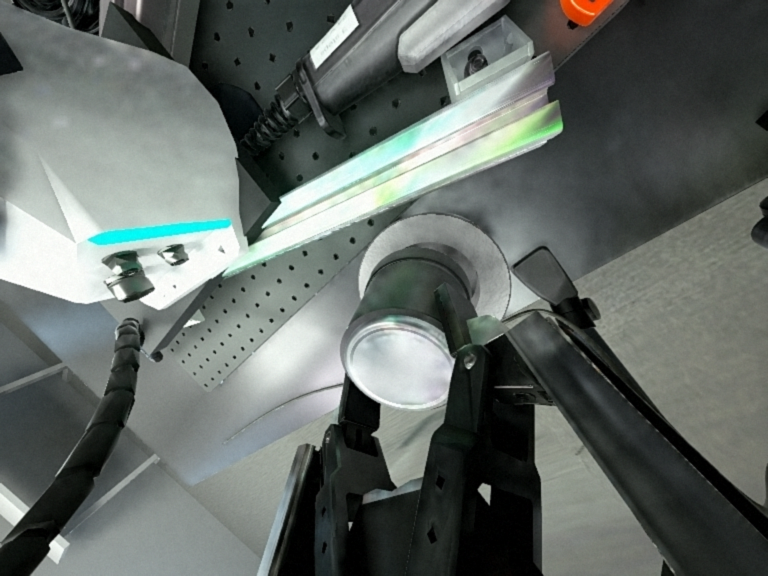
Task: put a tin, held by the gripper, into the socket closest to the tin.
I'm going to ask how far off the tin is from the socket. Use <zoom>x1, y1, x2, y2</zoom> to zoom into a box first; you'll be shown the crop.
<zoom>300, 170, 540, 410</zoom>
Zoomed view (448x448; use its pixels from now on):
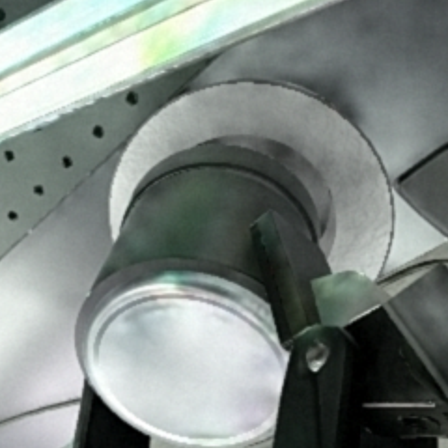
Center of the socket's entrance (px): x=238, y=226
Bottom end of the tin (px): x=218, y=237
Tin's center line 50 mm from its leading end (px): x=201, y=317
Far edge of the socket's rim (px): x=211, y=301
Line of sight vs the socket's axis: 20 deg
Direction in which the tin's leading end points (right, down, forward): [0.22, -0.43, 0.87]
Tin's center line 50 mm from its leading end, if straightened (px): x=193, y=299
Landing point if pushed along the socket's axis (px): x=224, y=221
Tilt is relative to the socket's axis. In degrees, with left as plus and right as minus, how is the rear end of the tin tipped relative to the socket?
-4°
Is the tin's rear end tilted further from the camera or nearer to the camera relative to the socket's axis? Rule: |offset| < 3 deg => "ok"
Further
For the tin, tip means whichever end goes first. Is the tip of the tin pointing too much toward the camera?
Yes
